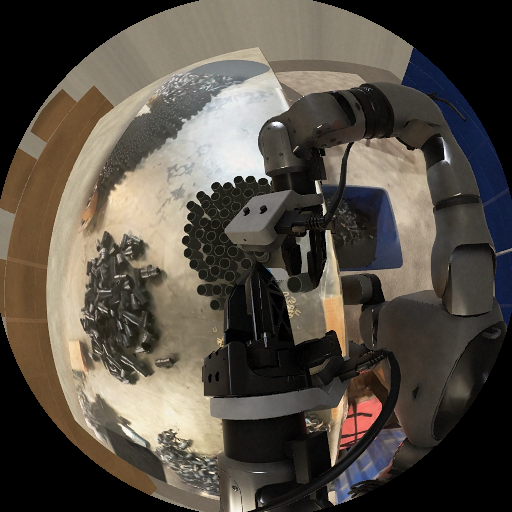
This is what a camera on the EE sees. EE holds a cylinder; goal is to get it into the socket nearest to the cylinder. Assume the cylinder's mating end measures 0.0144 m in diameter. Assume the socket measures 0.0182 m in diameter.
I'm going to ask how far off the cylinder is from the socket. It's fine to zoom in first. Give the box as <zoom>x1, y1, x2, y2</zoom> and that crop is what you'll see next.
<zoom>230, 220, 330, 320</zoom>
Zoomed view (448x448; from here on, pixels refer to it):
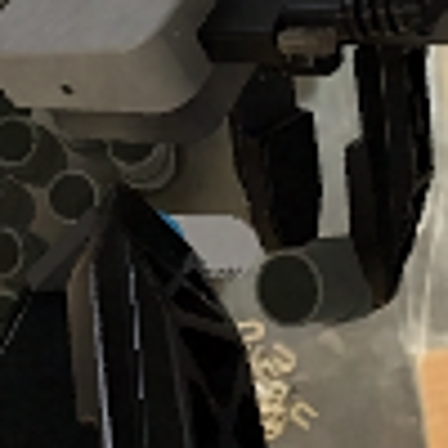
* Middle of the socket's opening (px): (286,289)
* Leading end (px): (242,247)
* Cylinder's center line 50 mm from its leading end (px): (90,250)
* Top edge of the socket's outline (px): (280,254)
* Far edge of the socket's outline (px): (257,293)
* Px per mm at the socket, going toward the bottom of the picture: 3.8
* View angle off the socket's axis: 32°
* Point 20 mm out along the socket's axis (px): (243,298)
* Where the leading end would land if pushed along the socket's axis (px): (282,242)
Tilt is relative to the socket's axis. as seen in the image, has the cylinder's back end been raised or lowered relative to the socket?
it's been raised.
